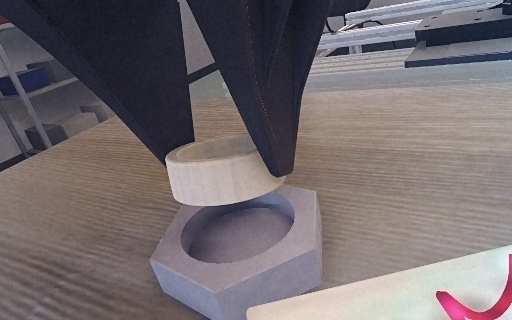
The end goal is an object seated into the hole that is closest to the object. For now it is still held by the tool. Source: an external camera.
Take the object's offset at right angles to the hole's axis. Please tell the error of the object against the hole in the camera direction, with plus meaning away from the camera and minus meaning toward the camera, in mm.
+1.7 mm
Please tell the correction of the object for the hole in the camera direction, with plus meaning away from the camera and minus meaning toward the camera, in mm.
-1.7 mm
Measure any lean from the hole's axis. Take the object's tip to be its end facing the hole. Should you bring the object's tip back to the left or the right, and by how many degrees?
The right, 6°
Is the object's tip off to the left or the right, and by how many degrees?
The left, 6°
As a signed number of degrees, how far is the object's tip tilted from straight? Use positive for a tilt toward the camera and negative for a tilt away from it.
+9°
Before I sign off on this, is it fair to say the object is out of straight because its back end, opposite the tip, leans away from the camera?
Yes
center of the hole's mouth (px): [237, 222]
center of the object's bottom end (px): [229, 183]
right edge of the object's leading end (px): [284, 173]
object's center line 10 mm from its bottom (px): [225, 158]
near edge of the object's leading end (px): [237, 203]
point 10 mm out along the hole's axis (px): [230, 201]
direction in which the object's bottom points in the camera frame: [0.15, 0.95, 0.26]
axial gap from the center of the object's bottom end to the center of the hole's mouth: 16.4 mm
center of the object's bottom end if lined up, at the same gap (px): [226, 186]
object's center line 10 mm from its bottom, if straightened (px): [222, 160]
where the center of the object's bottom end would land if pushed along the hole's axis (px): [240, 219]
